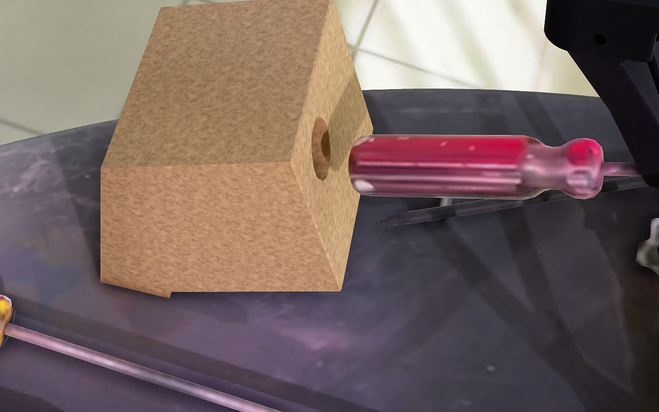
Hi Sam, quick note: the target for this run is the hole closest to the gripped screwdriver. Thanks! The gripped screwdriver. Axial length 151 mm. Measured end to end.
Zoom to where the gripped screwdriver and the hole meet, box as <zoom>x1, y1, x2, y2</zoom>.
<zoom>140, 0, 530, 390</zoom>
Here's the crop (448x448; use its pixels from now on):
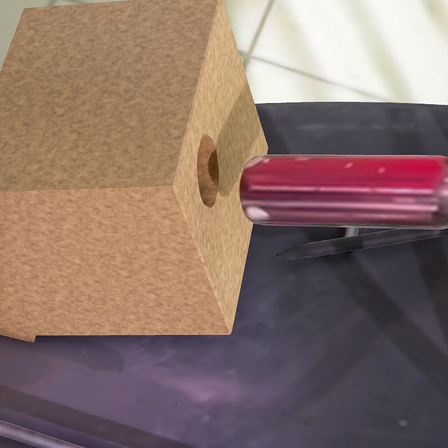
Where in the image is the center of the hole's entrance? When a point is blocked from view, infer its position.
(208, 171)
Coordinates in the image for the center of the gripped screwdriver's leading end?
(243, 189)
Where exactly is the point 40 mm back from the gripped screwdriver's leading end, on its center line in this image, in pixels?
(408, 192)
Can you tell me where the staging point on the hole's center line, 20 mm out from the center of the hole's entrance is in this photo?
(289, 168)
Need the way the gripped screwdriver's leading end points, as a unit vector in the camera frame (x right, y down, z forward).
[-0.93, -0.03, 0.37]
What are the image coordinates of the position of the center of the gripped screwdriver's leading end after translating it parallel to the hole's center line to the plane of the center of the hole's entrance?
(210, 190)
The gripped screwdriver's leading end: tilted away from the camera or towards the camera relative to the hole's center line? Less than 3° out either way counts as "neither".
Away
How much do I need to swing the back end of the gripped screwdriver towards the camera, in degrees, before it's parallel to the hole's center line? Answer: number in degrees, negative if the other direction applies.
-5
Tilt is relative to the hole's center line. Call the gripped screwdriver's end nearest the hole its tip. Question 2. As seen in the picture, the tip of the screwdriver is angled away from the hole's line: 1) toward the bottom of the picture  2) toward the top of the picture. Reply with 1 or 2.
2
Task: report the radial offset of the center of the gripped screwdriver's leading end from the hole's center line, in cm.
0.50 cm
